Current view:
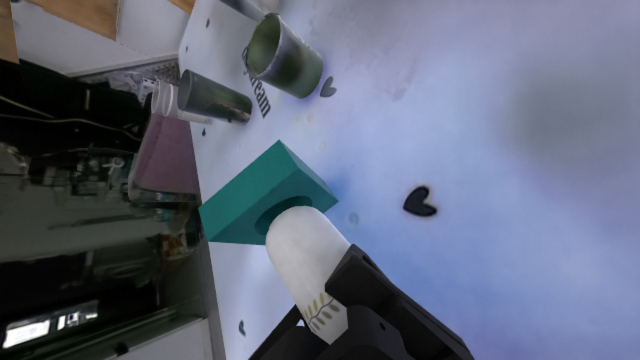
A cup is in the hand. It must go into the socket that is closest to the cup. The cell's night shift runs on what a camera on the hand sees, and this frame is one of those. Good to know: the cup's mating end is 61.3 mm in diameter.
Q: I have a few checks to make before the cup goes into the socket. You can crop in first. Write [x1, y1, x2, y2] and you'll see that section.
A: [210, 160, 360, 310]
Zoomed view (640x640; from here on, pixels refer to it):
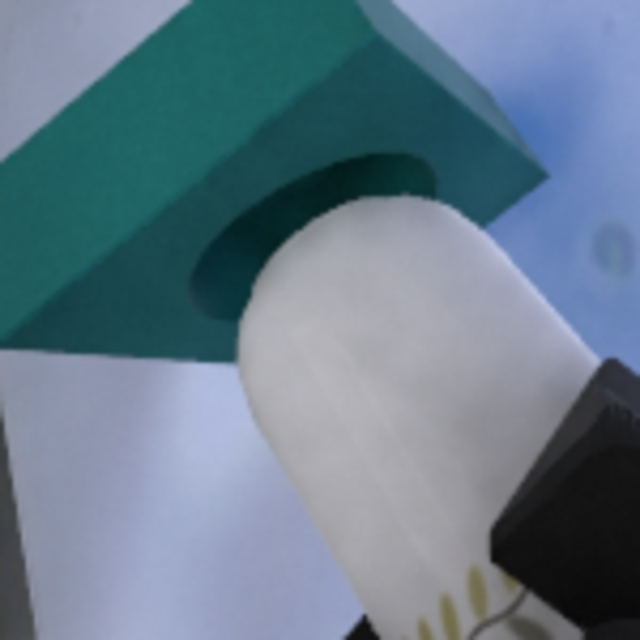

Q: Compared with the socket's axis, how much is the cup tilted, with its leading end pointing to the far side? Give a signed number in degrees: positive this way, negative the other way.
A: 1

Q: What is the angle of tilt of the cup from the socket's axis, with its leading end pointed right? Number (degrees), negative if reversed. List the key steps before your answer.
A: Leading end at (328, 258)
50 mm back along its center line: (463, 443)
If it were straight, that would be at (436, 464)
The difference has a component of 33.1 px right
At about 5.22 px/mm, that's 33.1 / 5.22 = 6.3 mm
Its rear end leans asin(6.3 / 50) = 7° that way, so its leading end points left
Answer: -7

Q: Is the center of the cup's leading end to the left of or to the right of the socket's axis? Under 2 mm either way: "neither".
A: neither

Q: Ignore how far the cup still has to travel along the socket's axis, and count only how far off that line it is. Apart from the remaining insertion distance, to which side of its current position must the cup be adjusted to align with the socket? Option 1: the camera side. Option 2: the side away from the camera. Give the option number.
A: 2

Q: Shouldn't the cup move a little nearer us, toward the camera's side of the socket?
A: No
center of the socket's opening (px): (321, 241)
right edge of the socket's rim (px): (437, 177)
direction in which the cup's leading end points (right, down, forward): [-0.61, -0.64, 0.47]
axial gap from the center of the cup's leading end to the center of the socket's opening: 8.4 mm
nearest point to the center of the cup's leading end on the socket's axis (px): (336, 270)
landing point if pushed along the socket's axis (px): (312, 228)
